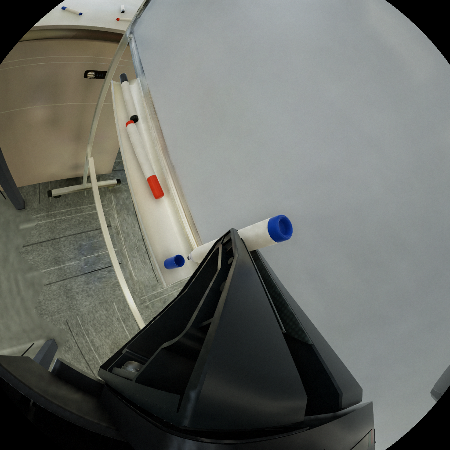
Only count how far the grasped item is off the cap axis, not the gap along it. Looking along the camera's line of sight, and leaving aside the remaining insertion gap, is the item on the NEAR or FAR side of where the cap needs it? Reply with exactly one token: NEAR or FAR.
FAR

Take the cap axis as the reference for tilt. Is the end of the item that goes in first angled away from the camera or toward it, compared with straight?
away

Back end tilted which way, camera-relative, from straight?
Toward the camera.

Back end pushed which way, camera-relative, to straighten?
Away from the camera.
